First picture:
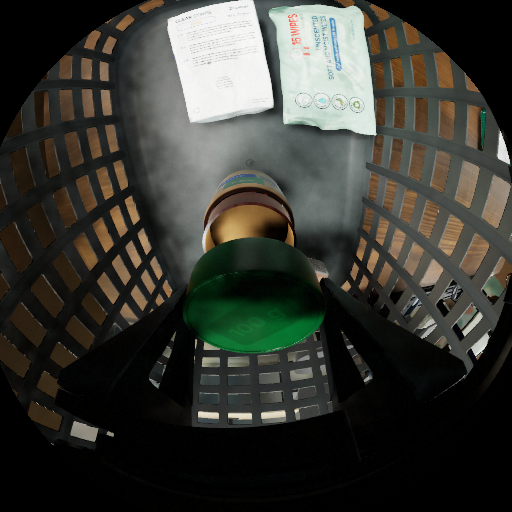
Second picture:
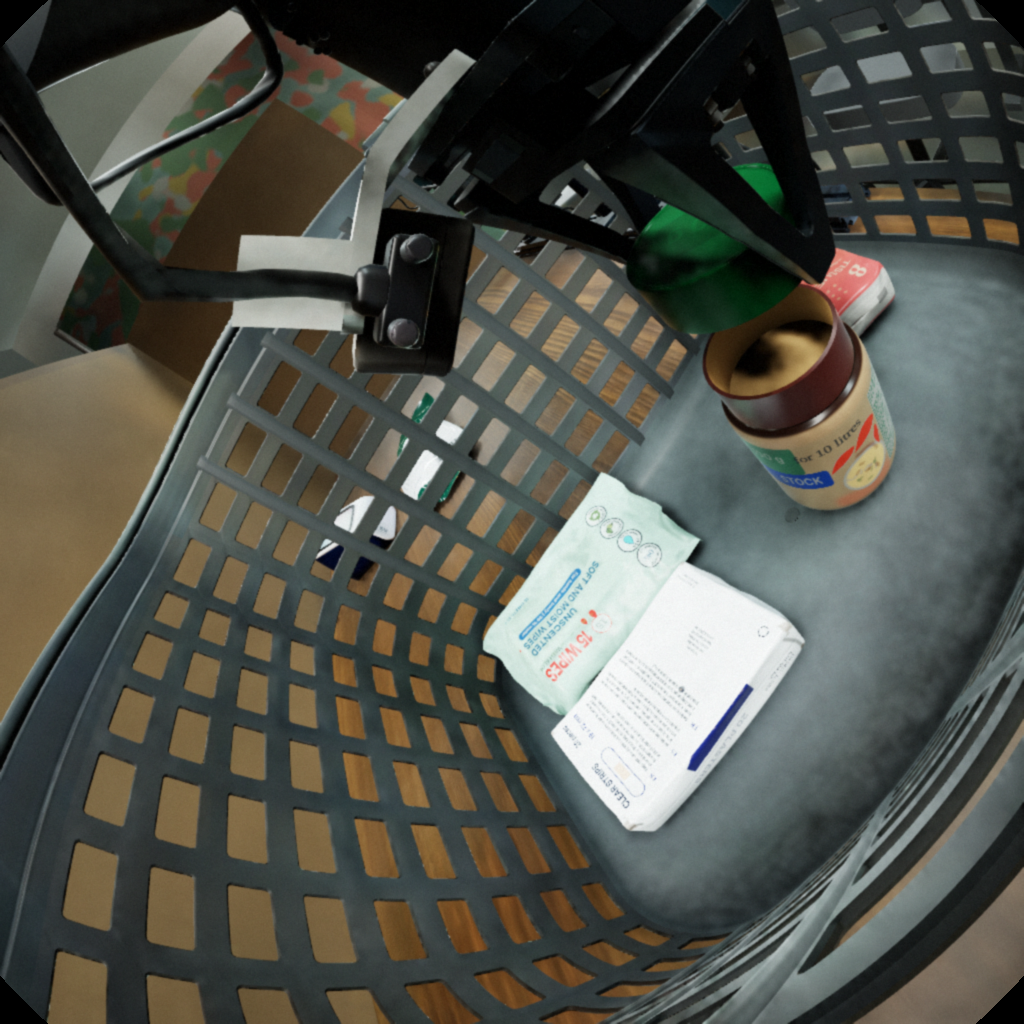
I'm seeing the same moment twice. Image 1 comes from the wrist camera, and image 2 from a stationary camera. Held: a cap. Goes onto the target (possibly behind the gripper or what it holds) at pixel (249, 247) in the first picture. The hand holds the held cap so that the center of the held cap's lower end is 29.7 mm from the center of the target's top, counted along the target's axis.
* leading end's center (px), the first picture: [253, 291]
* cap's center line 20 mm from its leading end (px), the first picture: [254, 323]
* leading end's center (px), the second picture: [734, 263]
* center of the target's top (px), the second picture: [766, 337]
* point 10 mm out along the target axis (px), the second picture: [753, 318]
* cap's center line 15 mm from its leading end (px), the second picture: [710, 232]
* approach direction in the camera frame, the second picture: [0.75, 0.44, 0.49]
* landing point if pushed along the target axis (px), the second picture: [774, 320]
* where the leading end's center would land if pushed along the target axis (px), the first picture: [252, 257]

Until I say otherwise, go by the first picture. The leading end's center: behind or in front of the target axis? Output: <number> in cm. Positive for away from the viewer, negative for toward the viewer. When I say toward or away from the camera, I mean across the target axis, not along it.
0.85

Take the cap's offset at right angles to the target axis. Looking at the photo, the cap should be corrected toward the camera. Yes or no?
Yes

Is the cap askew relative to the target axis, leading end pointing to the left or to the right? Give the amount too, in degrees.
right, 1°
